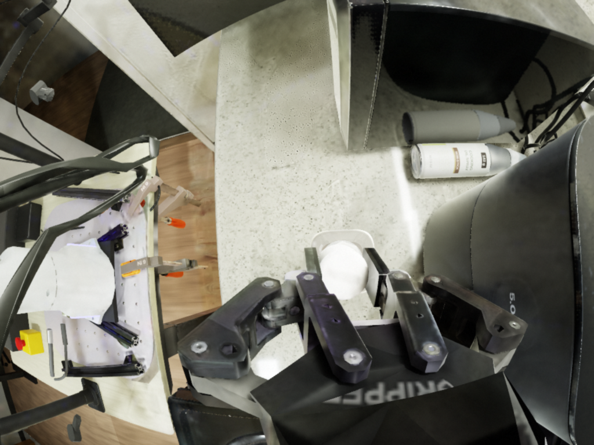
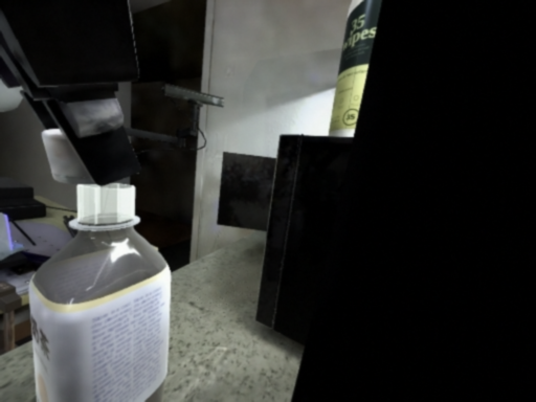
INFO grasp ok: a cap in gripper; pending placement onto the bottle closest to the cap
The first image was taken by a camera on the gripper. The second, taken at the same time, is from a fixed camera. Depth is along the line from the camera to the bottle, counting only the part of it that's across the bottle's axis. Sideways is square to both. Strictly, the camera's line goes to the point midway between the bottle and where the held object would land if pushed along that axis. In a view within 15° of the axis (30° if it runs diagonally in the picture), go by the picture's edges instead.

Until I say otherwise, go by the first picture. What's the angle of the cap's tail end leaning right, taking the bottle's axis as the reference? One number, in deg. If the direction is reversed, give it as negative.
8

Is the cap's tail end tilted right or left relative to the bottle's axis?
right

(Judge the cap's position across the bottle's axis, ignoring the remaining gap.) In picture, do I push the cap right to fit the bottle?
Yes

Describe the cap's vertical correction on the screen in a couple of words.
Move it up

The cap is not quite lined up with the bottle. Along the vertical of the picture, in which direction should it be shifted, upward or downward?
Upward

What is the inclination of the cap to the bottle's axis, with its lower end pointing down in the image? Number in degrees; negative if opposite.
-10

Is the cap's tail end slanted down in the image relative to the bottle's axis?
yes
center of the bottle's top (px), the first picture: (343, 260)
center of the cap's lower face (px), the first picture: (338, 267)
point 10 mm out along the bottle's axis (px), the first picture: (343, 260)
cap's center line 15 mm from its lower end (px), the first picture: (341, 272)
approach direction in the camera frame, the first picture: [0.16, 0.16, 0.97]
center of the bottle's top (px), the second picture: (108, 185)
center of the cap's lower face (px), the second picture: (95, 175)
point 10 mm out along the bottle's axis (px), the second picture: (108, 167)
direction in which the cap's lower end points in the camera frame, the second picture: [-0.16, 0.92, 0.37]
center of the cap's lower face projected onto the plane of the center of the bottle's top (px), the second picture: (95, 184)
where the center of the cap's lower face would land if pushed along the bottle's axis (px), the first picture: (338, 267)

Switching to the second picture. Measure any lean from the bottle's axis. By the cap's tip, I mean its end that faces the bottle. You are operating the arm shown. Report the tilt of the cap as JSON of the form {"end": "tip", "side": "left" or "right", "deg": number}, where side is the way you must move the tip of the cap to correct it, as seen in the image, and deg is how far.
{"end": "tip", "side": "left", "deg": 7}

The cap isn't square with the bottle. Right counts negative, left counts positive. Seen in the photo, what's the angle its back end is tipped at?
7°
